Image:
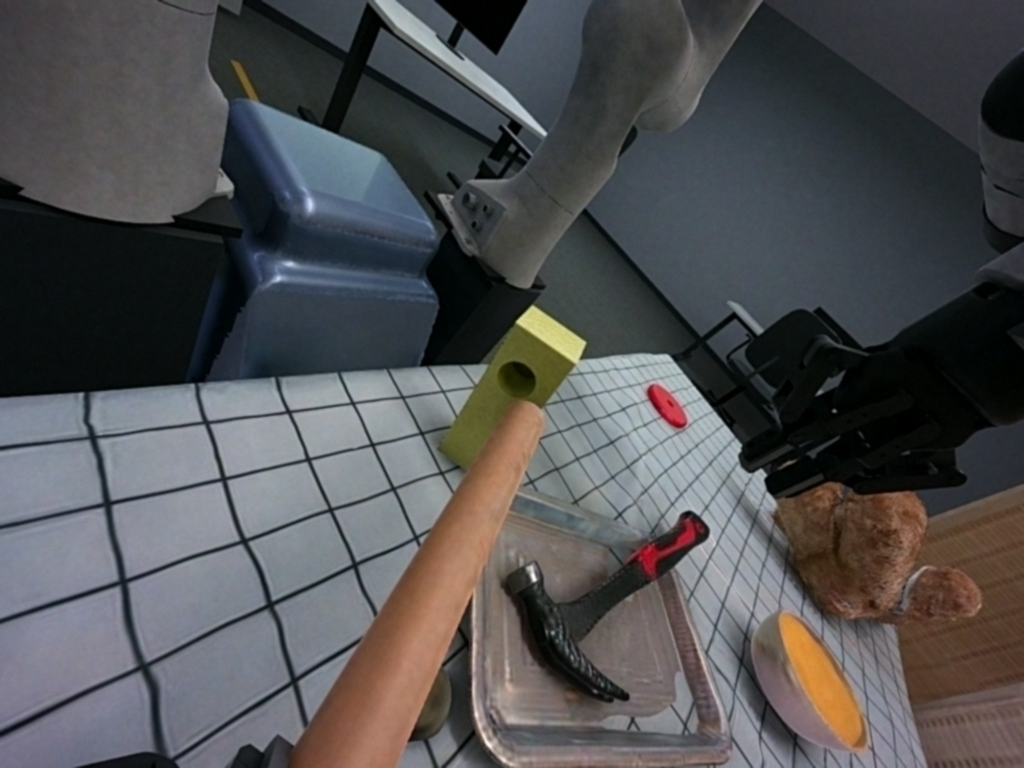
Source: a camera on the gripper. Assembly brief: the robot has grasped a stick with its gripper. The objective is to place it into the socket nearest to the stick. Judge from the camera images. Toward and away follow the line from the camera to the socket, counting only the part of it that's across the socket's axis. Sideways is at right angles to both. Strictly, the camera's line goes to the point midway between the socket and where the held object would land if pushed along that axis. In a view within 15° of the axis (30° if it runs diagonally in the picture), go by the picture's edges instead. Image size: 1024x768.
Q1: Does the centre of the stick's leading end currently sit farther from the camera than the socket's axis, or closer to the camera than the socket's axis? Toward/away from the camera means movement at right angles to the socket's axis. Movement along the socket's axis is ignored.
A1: farther
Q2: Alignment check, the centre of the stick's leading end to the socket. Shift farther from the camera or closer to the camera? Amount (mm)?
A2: 4.4 mm closer
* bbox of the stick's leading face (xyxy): [505, 399, 545, 435]
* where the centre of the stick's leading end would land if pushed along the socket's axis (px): (536, 398)
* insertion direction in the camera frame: [0.31, -0.43, 0.85]
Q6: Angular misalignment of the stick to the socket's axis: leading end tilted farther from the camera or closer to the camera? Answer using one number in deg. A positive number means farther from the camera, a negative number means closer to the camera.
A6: -1
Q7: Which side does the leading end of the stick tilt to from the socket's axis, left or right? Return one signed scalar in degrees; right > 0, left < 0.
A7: -1
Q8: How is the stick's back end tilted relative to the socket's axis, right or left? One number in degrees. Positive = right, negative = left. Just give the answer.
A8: 1
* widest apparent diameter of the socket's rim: 41 px
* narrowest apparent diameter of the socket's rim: 35 px
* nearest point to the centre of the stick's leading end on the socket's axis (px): (503, 397)
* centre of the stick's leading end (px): (525, 418)
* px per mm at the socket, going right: 1.4
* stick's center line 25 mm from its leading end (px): (514, 439)
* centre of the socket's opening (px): (516, 380)
